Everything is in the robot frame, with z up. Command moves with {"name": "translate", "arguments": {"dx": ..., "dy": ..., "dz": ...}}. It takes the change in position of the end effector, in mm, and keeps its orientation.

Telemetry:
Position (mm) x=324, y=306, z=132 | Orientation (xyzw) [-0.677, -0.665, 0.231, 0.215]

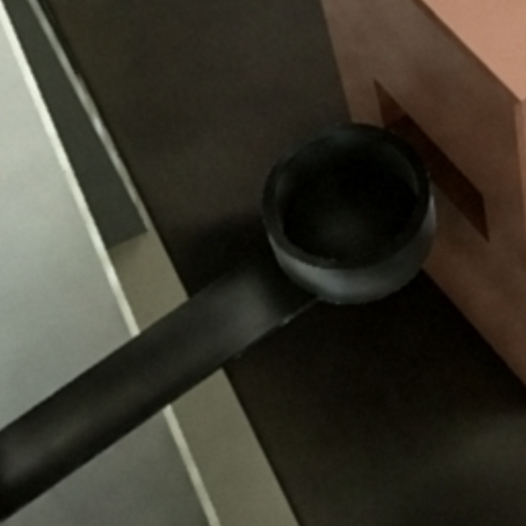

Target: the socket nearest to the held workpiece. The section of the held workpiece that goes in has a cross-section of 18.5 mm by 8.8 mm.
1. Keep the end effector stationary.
{"name": "translate", "arguments": {"dx": 0, "dy": 0, "dz": 0}}
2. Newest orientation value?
[-0.677, -0.665, 0.231, 0.215]
